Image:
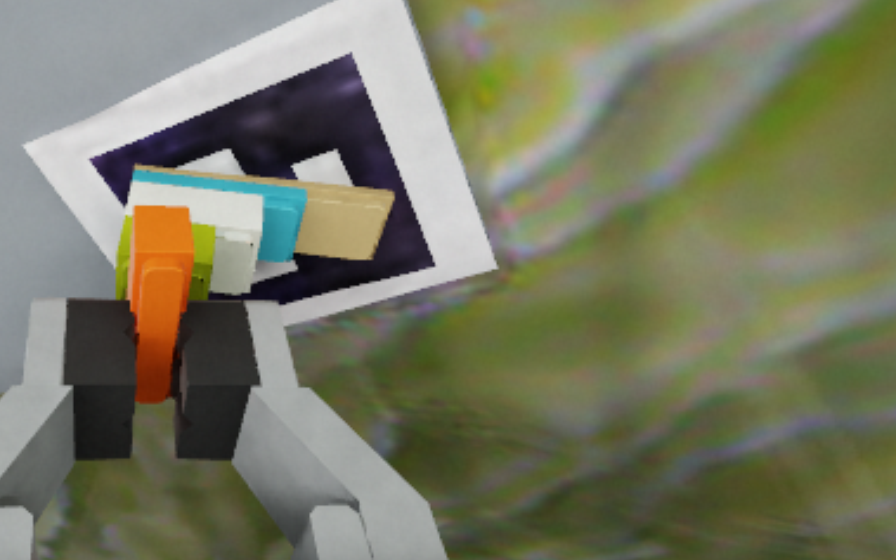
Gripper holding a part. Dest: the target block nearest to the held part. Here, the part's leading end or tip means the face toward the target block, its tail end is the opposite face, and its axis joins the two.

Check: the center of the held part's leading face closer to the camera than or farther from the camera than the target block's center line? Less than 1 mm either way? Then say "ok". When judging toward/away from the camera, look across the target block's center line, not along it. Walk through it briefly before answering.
Leading end at (152, 285), target block at (160, 299)
Gap along the axis ≈ 5.4 mm
Pushed straight on, it lands at (156, 261)
Its miss has a component of 37.6 px closer to the camera
Scale that way ≈ 4.26 px/mm
Offset = 37.6 / 4.26 = 8.8 mm
Final answer: Closer
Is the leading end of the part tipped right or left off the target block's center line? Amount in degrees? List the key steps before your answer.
Leading end at (152, 285)
10 mm back along its center line: (155, 334)
If it were straight, that would be at (144, 334)
The difference has a component of 11.2 px right
At about 6.96 px/mm, that's 11.2 / 6.96 = 1.6 mm
Its tail end leans asin(1.6 / 10) = 9° that way, so its leading end points left
Final answer: Left, 9°
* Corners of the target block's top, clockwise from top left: (120, 265), (206, 275), (197, 331), (118, 321)
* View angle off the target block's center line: 47°
